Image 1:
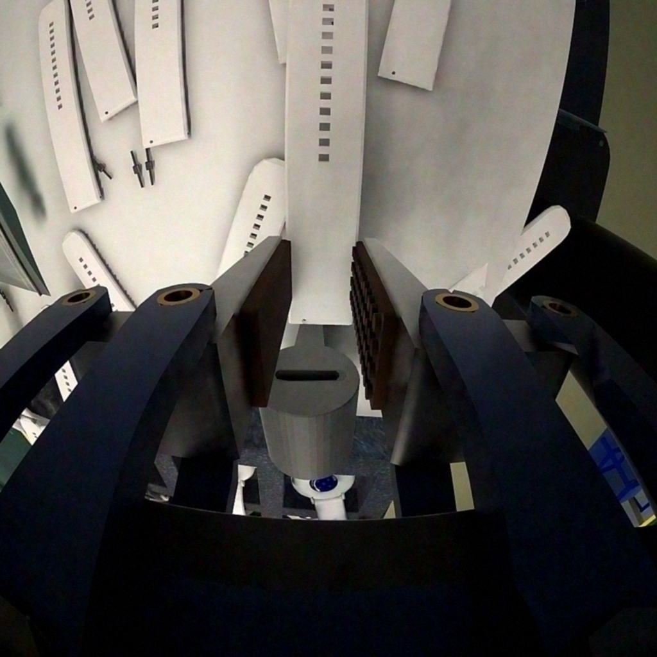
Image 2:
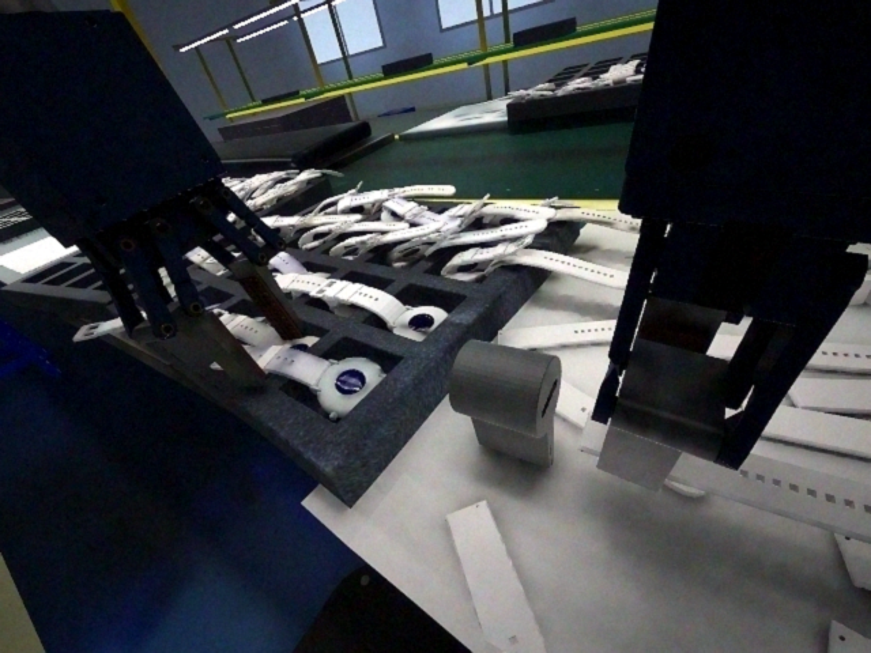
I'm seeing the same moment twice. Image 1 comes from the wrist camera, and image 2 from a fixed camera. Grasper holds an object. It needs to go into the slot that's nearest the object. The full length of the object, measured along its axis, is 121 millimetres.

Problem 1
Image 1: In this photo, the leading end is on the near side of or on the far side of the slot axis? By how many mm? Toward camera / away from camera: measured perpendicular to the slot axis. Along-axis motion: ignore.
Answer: far side, 9.6 mm
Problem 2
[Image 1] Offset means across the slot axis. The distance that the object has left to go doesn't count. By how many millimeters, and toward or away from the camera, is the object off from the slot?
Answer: 9.6 mm away from the camera.
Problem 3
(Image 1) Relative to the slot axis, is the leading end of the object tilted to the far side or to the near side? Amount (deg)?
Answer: 0°
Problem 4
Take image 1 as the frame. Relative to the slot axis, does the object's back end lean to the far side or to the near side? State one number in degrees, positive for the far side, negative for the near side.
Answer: 0
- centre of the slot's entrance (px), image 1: [306, 375]
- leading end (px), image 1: [320, 323]
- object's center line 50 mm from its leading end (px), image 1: [323, 174]
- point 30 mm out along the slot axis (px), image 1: [304, 301]
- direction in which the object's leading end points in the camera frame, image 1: [-0.03, 0.82, 0.57]
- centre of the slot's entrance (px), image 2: [549, 396]
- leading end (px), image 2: [583, 428]
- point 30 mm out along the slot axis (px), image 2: [623, 415]
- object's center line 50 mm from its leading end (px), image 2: [726, 470]
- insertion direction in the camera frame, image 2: [-0.84, -0.16, 0.51]
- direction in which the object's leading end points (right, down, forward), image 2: [-0.84, -0.17, 0.52]
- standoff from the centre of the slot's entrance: 15.8 mm
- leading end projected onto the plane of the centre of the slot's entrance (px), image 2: [547, 418]
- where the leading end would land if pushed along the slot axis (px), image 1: [320, 358]
